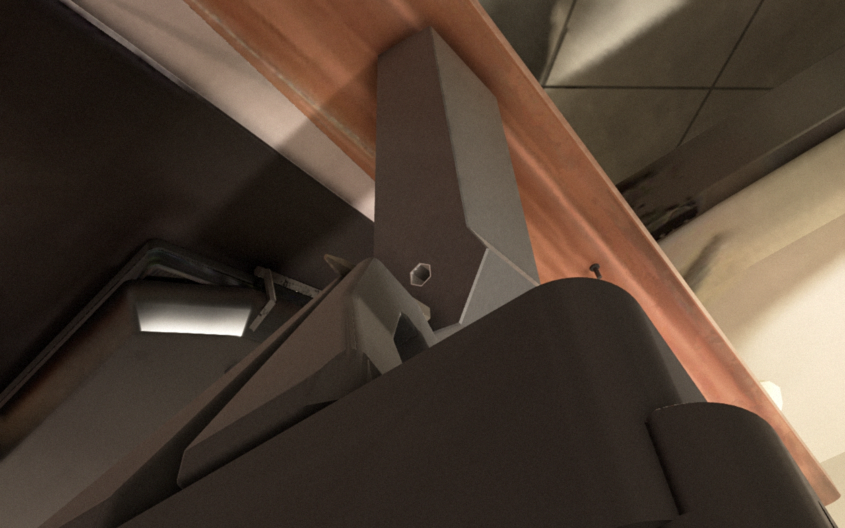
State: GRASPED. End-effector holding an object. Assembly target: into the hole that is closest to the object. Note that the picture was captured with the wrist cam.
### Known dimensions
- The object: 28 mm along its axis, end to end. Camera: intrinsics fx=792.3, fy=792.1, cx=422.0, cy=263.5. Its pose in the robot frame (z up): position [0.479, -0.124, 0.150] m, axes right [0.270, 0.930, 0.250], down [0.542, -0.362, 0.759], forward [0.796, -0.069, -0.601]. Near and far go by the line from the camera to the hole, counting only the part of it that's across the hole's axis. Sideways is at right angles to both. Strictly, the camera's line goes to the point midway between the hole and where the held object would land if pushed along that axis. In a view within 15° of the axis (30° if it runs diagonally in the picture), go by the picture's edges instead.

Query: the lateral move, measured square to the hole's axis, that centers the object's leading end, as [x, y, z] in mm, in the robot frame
[-0.3, 1.0, -11.6]
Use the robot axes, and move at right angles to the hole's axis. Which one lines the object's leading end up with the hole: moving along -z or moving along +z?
-z
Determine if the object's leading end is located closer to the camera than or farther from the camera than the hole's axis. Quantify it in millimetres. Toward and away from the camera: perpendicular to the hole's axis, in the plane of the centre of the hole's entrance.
closer, 9.3 mm
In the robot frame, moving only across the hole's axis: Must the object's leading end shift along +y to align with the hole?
yes
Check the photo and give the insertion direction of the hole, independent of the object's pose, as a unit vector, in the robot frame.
[0.94, 0.33, 0.00]
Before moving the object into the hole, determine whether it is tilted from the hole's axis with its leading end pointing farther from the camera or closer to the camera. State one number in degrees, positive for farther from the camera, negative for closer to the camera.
-4
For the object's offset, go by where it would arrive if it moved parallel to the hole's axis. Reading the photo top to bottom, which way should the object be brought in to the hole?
Toward the top
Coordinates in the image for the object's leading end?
(422, 316)
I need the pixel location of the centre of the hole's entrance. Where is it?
(420, 274)
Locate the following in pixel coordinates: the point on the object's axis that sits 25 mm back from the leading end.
(337, 263)
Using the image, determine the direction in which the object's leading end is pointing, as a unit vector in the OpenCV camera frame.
[0.60, 0.42, 0.68]
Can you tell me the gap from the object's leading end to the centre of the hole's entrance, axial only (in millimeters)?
3.0 mm
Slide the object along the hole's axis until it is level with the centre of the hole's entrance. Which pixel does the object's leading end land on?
(430, 321)
